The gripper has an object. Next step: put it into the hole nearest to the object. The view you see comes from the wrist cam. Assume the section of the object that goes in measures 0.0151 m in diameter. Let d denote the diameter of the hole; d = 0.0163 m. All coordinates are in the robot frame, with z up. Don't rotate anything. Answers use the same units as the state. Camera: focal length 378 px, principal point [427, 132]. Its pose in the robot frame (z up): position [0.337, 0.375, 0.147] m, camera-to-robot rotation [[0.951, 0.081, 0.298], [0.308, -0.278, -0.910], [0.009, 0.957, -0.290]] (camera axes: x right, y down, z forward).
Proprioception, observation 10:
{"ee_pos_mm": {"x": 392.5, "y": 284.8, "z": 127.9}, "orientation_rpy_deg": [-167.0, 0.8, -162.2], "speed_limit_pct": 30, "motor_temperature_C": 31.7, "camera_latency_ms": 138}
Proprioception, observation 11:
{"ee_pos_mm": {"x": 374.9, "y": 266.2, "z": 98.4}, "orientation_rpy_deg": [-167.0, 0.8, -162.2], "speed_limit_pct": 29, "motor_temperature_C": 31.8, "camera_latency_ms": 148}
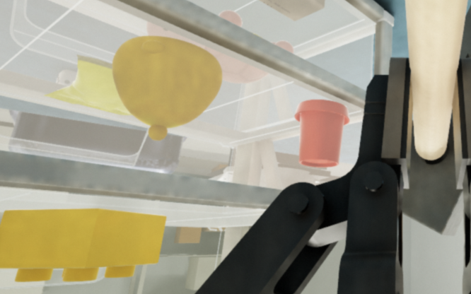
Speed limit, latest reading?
29%
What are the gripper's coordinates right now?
{"x": 374.9, "y": 266.2, "z": 98.4}
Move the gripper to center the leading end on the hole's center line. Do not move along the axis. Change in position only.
{"x": 0.0, "y": 0.0, "z": -0.2}
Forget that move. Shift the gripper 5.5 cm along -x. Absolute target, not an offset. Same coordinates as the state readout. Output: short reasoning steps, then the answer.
Now at {"x": 374.9, "y": 266.2, "z": 98.4}
Move by {"x": -55.0, "y": 0.0, "z": 0.0}
x: 374.9 - 55.0 = 319.9
y: 266.2 + 0.0 = 266.2
z: 98.4 + 0.0 = 98.4
Final answer: {"x": 319.9, "y": 266.2, "z": 98.4}
